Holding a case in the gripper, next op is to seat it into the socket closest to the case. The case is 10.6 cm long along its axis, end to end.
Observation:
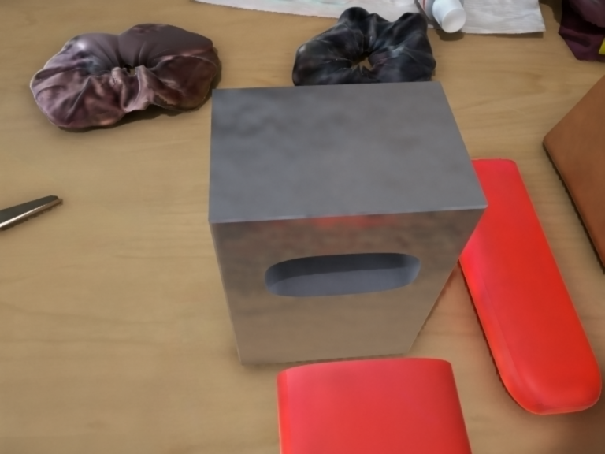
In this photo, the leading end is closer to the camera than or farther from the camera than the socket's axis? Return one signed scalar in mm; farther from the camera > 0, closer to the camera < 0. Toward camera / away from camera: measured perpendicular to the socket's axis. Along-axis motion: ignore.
-9.7
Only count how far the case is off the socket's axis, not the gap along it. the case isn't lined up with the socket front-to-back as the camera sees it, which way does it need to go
back, away from the camera
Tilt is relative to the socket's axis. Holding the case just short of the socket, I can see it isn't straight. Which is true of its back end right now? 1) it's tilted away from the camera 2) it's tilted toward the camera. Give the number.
2
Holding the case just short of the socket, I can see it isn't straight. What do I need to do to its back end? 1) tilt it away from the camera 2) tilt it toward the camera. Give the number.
1
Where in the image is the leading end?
[363, 375]
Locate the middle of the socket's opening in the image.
[342, 275]
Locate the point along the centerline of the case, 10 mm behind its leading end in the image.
[370, 417]
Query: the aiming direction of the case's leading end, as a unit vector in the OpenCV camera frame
[-0.08, -0.79, 0.61]
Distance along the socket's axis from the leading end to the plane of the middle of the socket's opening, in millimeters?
33.4 mm
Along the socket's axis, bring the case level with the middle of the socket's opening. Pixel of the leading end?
[344, 258]
